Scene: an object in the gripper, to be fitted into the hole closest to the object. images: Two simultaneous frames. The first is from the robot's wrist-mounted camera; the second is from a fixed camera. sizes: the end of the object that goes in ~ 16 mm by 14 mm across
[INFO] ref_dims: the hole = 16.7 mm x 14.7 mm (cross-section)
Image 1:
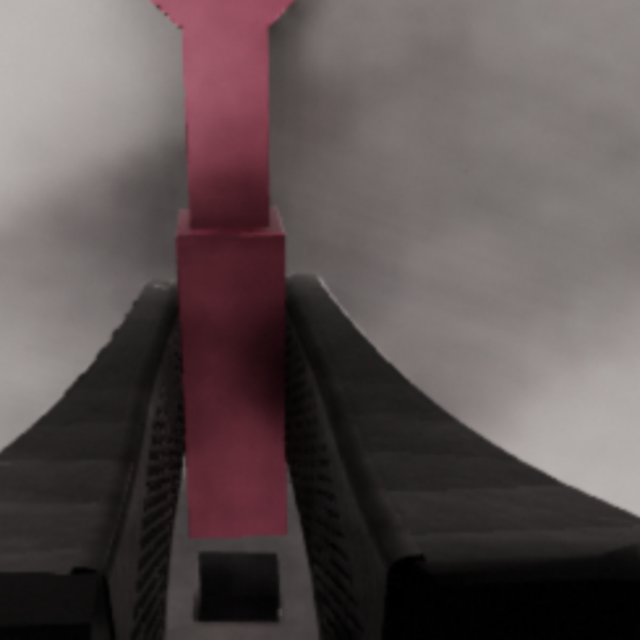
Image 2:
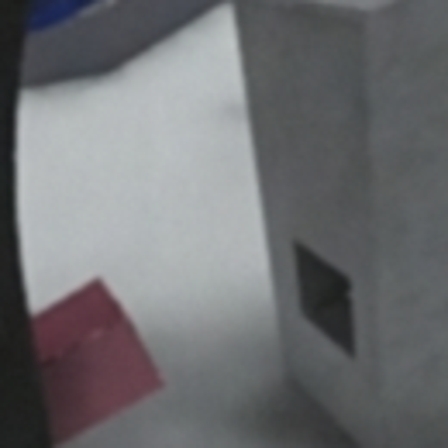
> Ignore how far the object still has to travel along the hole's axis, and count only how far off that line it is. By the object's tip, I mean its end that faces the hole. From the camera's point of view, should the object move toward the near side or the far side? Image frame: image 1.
Toward the far side.
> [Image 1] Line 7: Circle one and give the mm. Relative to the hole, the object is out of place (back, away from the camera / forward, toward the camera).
Forward, toward the camera, 7.5 mm
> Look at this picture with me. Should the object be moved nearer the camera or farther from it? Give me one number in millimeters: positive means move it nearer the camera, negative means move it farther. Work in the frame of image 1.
-7.5 mm
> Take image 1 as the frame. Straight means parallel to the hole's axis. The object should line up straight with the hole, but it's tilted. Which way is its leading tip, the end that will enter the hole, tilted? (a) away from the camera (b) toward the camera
b
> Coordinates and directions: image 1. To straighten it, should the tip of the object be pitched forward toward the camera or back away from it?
The tip should be pitched back away from the camera.
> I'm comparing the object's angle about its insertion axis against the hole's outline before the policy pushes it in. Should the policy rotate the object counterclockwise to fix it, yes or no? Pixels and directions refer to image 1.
No.
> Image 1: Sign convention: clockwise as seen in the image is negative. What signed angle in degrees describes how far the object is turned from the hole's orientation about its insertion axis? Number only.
3
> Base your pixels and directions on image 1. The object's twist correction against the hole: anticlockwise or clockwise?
The twist correction is clockwise.
